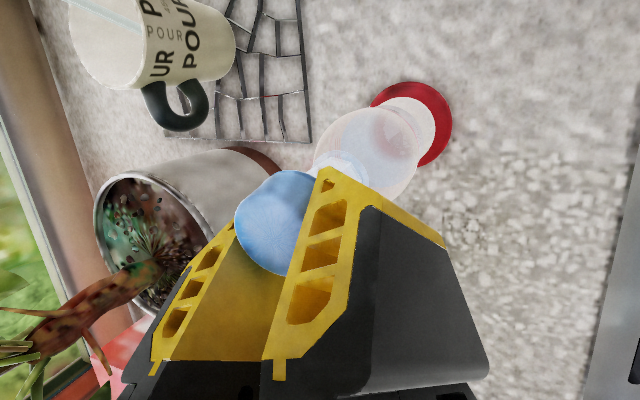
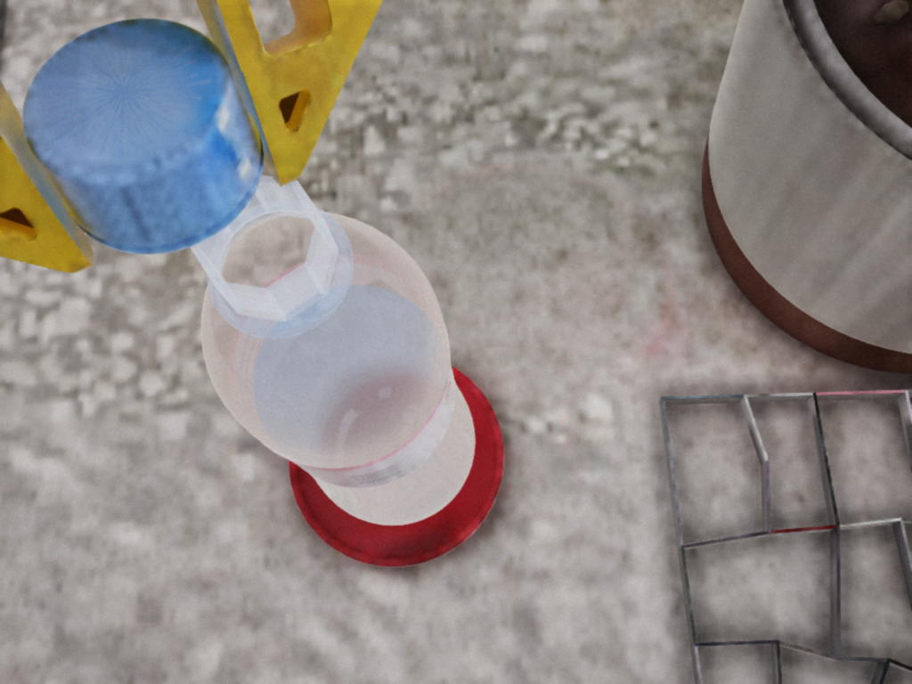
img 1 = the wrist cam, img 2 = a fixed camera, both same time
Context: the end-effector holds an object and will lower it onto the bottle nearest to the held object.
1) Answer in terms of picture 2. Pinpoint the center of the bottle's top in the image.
[256, 232]

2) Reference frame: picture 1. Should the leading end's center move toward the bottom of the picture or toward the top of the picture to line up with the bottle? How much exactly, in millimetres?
Down, 5.2 mm

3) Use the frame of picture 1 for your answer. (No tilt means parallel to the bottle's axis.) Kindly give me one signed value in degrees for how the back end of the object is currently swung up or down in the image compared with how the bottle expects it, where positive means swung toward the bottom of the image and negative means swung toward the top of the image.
+9°

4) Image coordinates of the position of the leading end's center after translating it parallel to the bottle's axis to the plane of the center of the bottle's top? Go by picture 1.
[334, 183]

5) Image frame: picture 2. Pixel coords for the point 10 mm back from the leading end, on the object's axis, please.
[145, 132]

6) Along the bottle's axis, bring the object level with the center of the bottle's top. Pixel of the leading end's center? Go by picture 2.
[229, 256]

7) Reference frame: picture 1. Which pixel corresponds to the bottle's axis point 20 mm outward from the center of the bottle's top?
[306, 207]

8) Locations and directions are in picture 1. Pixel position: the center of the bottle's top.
[324, 192]

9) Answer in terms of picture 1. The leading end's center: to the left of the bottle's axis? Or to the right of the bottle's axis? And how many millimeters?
Right, 4.9 mm

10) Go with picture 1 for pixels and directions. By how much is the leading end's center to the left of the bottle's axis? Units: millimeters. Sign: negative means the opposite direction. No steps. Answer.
-4.9

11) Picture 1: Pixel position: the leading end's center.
[300, 210]

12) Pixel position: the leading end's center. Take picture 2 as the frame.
[166, 172]

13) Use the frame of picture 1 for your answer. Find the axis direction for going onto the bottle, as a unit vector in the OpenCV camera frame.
[0.40, -0.32, 0.86]

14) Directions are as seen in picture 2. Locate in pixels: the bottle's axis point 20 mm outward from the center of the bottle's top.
[226, 185]

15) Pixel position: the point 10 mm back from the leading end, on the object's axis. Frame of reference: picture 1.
[286, 225]
